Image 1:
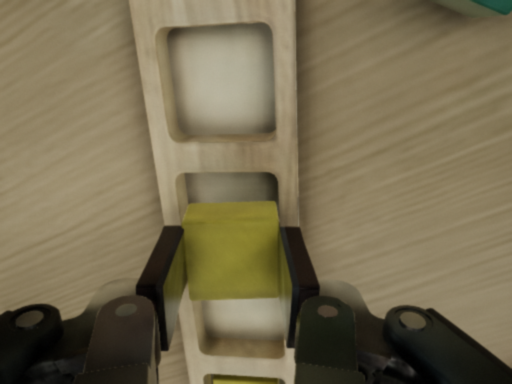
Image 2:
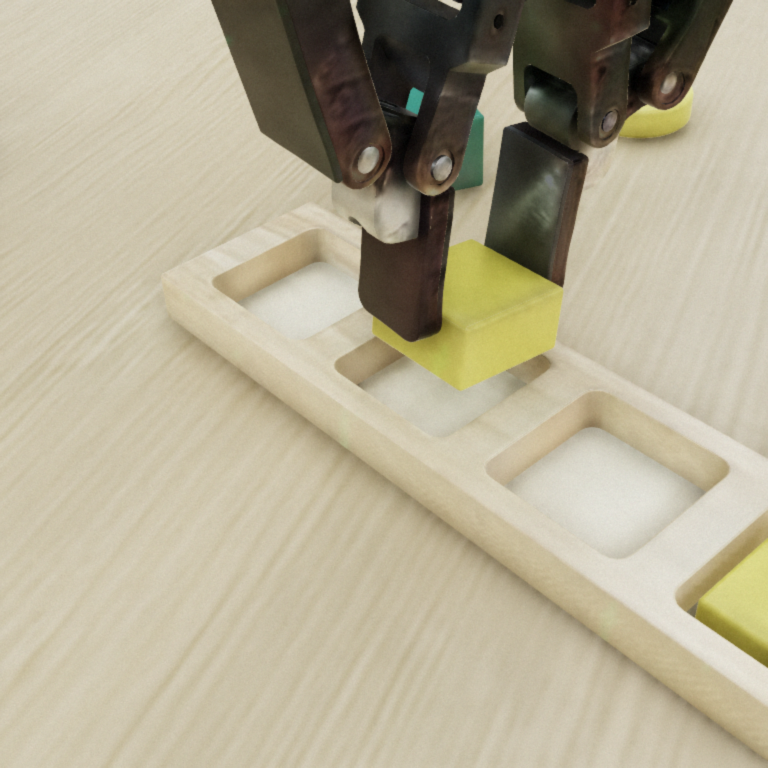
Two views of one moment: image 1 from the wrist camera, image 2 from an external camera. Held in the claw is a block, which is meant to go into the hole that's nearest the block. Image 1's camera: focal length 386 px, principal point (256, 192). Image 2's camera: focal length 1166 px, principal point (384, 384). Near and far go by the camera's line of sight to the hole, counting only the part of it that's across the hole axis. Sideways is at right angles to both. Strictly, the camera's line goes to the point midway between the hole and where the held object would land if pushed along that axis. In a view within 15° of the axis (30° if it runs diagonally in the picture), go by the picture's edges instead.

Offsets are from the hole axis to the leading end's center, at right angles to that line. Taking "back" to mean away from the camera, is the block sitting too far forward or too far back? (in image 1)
too far back
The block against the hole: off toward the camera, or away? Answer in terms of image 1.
away
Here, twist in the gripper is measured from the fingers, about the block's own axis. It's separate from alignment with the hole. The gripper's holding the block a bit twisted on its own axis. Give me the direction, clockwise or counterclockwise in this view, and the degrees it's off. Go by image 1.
Counterclockwise, 3°
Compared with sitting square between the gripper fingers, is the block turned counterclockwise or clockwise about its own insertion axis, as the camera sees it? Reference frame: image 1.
Counterclockwise
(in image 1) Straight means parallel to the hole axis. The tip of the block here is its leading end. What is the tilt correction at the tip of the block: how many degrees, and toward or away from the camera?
4° toward the camera
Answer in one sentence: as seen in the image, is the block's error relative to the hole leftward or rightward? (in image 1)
Its error is rightward.
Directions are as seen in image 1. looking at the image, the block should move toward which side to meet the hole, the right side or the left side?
the left side
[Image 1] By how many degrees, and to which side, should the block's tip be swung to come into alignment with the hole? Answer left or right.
7 degrees, right
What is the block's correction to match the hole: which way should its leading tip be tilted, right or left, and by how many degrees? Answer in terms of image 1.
Right, 7 degrees
